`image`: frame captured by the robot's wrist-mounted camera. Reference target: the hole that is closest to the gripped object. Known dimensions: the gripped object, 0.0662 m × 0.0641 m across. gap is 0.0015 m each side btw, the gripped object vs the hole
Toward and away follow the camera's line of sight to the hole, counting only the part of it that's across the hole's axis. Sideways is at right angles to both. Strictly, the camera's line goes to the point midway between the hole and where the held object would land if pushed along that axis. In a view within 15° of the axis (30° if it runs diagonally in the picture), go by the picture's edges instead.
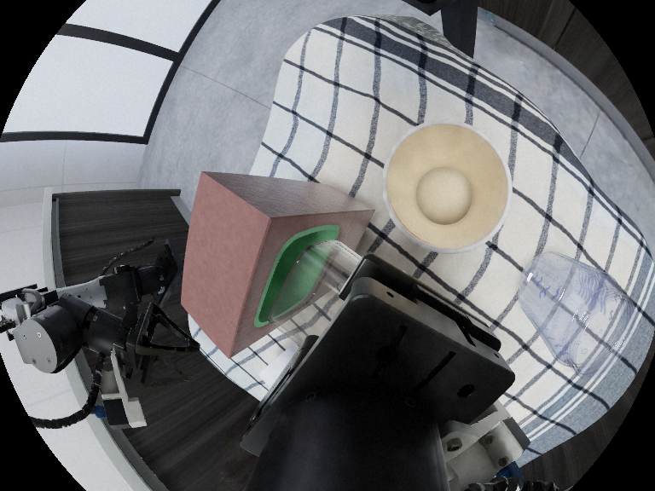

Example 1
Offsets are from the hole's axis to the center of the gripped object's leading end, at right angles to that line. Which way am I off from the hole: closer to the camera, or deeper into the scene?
Deeper into the scene.
